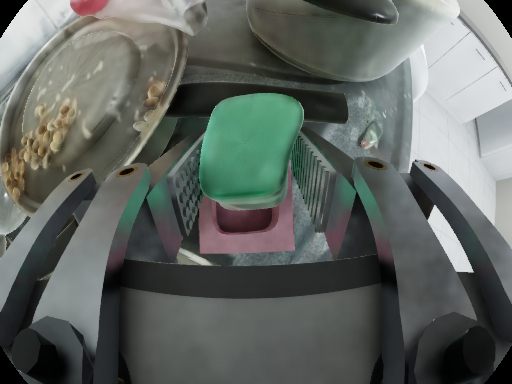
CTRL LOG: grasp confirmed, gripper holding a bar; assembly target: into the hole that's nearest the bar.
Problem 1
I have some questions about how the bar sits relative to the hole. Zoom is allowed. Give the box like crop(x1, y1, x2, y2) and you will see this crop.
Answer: crop(140, 50, 340, 250)
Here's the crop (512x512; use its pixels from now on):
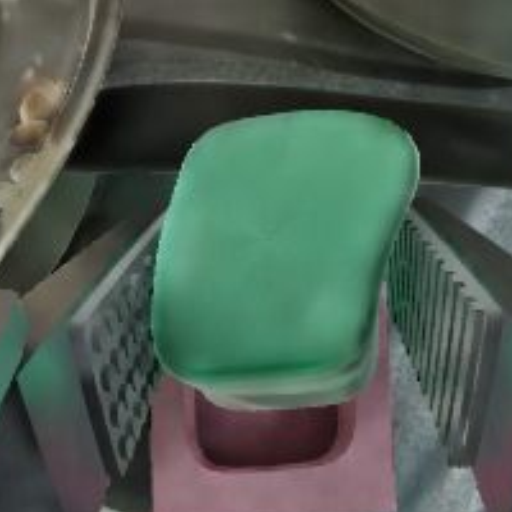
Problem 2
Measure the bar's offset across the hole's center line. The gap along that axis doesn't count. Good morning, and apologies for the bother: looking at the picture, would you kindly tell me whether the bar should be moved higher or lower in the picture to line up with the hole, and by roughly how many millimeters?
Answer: Lower, by 12.5 mm
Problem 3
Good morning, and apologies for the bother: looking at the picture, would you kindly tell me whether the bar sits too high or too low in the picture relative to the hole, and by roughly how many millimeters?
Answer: Too high, by 12.5 mm
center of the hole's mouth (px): (271, 370)
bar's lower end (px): (287, 302)
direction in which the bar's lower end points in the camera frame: [-0.01, 0.11, 0.99]
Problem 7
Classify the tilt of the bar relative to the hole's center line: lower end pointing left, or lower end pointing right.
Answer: right
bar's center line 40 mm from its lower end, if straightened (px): (306, 233)
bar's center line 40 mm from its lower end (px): (283, 242)
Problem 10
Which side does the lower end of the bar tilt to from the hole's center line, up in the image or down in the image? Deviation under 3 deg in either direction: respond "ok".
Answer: ok
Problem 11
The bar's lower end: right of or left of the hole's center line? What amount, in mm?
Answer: right, 2.5 mm
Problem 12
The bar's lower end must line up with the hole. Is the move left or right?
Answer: left
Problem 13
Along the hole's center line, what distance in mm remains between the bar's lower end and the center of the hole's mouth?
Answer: Hard to tell when looking along the axis: about 10 to 24 mm. A side view would settle it.
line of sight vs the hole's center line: 7.9 deg
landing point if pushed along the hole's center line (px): (281, 322)
